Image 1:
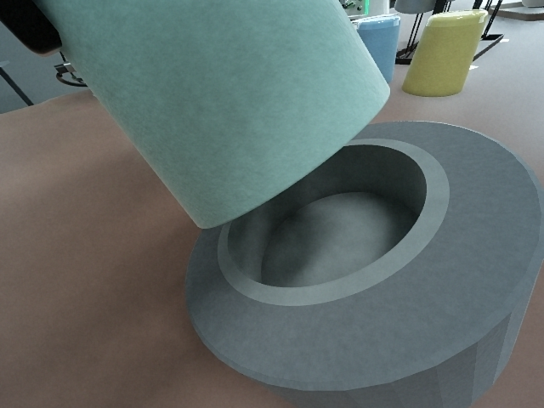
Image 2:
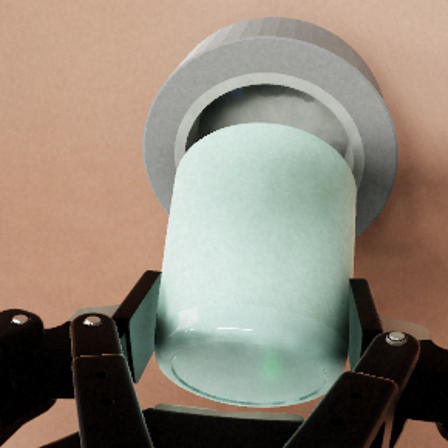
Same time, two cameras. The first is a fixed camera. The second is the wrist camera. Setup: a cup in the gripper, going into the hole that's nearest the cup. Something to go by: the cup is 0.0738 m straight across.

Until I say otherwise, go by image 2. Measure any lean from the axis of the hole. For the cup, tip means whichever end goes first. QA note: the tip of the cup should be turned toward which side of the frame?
Right
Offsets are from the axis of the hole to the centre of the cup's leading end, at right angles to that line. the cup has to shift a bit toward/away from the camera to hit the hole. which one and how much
toward, 4.0 mm
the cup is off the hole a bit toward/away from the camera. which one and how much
away, 4.0 mm
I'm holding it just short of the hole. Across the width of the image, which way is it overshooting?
To the right.
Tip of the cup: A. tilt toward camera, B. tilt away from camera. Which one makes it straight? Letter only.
B
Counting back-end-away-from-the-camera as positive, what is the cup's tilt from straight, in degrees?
13 degrees
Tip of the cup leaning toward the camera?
Yes
